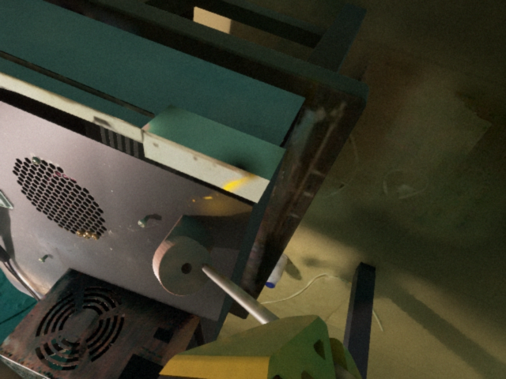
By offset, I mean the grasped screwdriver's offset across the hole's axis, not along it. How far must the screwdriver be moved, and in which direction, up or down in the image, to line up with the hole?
2 mm down
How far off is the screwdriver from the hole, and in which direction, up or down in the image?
2 mm up
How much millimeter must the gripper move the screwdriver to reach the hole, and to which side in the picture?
8 mm to the left
